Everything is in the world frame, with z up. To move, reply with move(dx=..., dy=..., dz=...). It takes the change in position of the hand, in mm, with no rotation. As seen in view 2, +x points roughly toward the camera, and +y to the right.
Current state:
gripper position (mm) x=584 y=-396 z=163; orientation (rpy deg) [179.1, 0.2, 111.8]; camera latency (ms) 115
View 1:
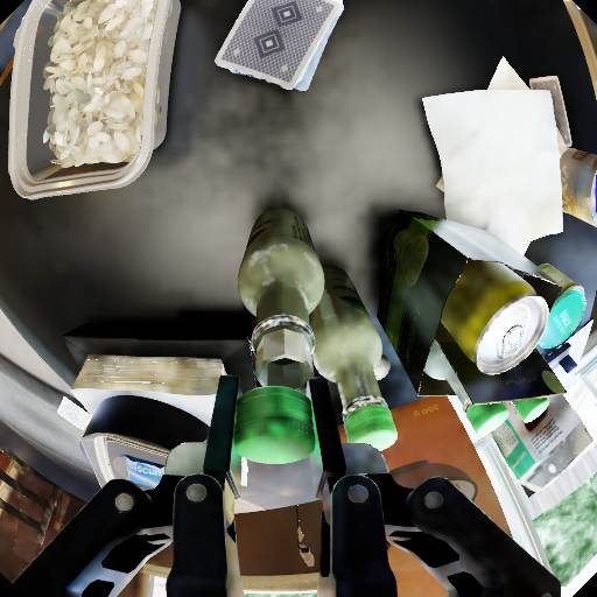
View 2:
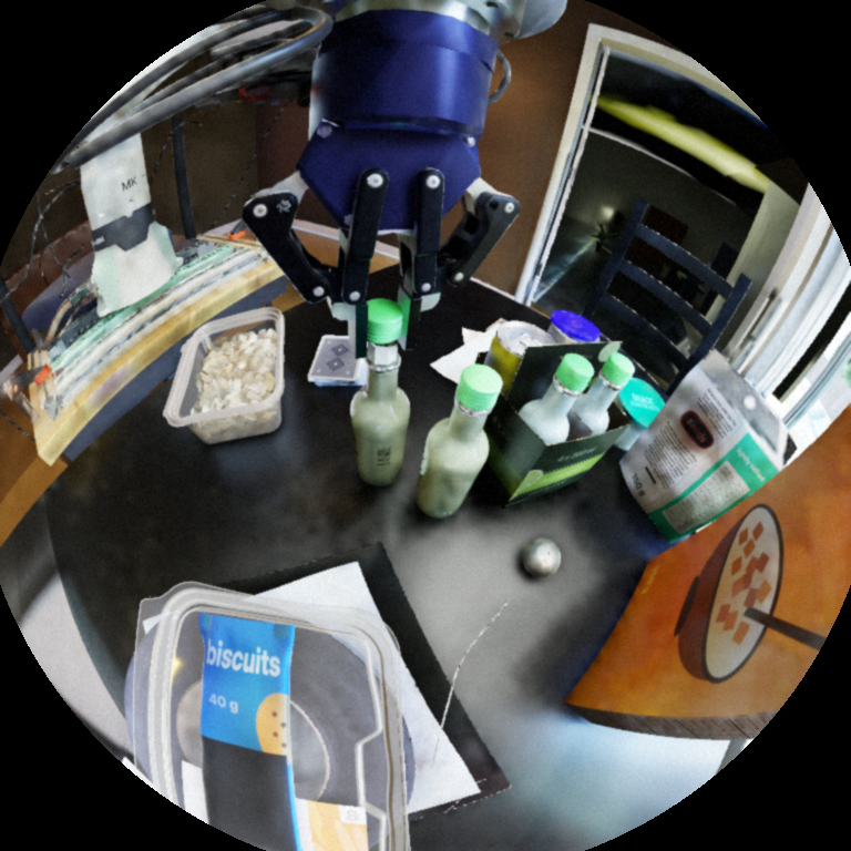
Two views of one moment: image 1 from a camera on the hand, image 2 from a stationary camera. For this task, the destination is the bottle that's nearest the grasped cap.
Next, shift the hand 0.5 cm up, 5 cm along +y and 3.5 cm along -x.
move(dx=-35, dy=50, dz=5)
